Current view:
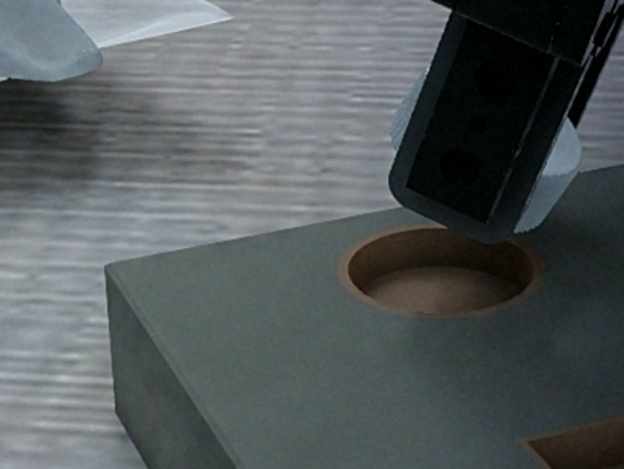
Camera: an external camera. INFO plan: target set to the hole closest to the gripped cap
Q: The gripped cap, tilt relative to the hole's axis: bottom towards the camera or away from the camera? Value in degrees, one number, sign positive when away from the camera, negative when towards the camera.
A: 10
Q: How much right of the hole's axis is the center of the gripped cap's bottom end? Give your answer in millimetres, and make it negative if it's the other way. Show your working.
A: Bottom at [467, 167], hole at [440, 268]
Gap along the axis ≈ 16.5 mm
Pushed straight in, it lands at [466, 253]
Its miss has a component of 25.5 px right
Scale that way ≈ 5.84 px/mm
Offset = 25.5 / 5.84 = 4.4 mm
So: 4.4
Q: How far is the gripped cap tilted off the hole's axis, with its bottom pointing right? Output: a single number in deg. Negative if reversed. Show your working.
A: Bottom at [467, 167]
10 mm back along its center line: [499, 125]
If it were straight, that would be at [468, 113]
The difference has a component of 30.9 px right
At about 6.05 px/mm, that's 30.9 / 6.05 = 5.1 mm
Its back end leans asin(5.1 / 10) = 31° that way, so its bottom points left
So: -31
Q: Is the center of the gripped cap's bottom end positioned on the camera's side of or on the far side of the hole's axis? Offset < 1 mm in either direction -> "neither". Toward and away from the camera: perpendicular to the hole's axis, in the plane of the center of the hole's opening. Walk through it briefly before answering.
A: Bottom at [467, 167], hole at [440, 268]
Gap along the axis ≈ 16.5 mm
Pushed straight in, it lands at [466, 253]
Its miss has a component of 15.1 px away from the camera
Scale that way ≈ 2.66 px/mm
Offset = 15.1 / 2.66 = 5.7 mm
So: far side
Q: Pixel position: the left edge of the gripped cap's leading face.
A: [388, 128]
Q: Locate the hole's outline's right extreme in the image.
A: [534, 269]
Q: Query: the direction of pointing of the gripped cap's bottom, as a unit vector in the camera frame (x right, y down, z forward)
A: [-0.44, 0.66, 0.61]
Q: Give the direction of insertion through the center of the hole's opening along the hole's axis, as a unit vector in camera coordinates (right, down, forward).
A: [0.06, 0.88, 0.48]
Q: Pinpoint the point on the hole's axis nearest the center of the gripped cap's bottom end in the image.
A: [441, 181]
